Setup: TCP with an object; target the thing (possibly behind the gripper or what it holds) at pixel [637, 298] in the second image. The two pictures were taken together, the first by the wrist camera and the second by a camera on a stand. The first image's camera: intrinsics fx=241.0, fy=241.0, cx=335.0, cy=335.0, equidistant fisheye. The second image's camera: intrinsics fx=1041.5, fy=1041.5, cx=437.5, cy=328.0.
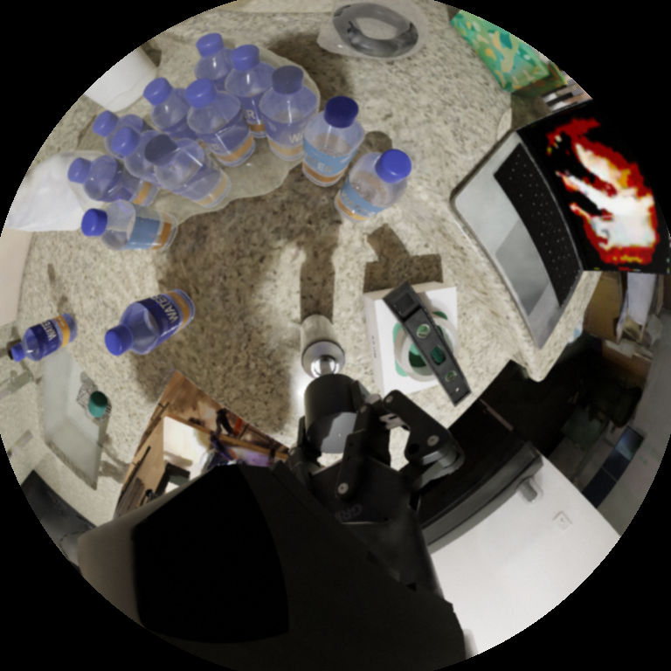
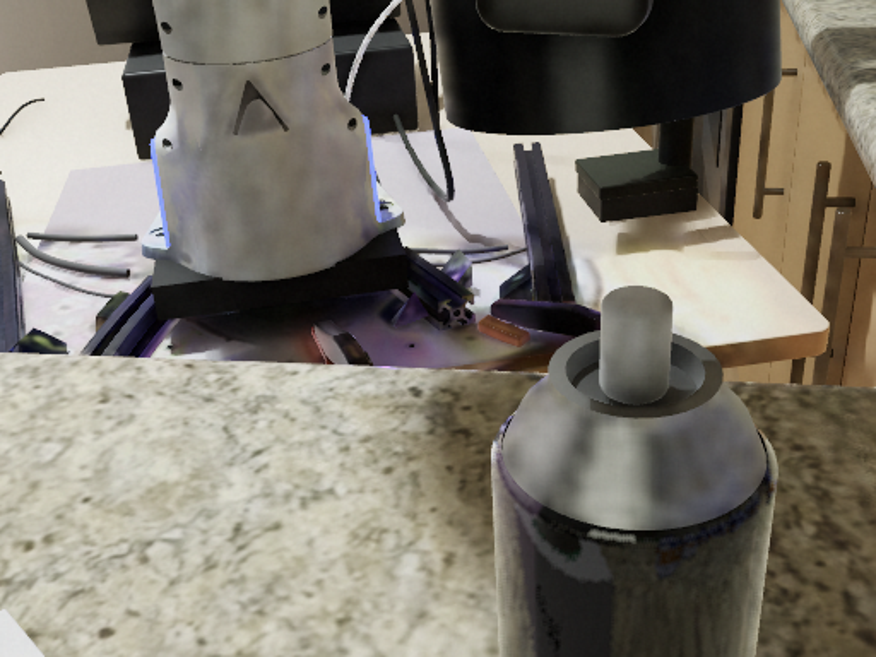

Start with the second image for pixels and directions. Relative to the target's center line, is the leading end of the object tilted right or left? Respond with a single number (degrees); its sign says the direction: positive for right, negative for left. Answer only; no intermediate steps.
5.6
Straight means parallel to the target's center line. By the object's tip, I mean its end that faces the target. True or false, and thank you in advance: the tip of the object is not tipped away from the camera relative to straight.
True
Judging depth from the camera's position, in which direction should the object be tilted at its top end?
Toward the camera's position
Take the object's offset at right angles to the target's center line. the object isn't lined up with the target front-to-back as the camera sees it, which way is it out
back, away from the camera
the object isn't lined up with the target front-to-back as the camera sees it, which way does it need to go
forward, toward the camera
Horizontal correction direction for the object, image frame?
right
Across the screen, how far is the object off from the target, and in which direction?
5 mm to the left
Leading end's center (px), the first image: x=331, y=396
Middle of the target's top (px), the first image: x=326, y=373
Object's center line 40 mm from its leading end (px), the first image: x=338, y=428
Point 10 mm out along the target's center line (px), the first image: x=327, y=377
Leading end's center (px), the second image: x=608, y=95
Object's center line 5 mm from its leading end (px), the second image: x=606, y=62
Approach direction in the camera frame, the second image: [0.06, 0.87, 0.49]
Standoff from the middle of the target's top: 34 mm
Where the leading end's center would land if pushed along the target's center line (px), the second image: x=604, y=286
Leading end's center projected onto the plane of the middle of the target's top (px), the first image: x=327, y=378
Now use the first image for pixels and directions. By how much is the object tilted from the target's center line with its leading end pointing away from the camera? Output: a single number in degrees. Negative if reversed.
-8.2
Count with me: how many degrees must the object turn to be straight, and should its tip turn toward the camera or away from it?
8.2 degrees, away from the camera.
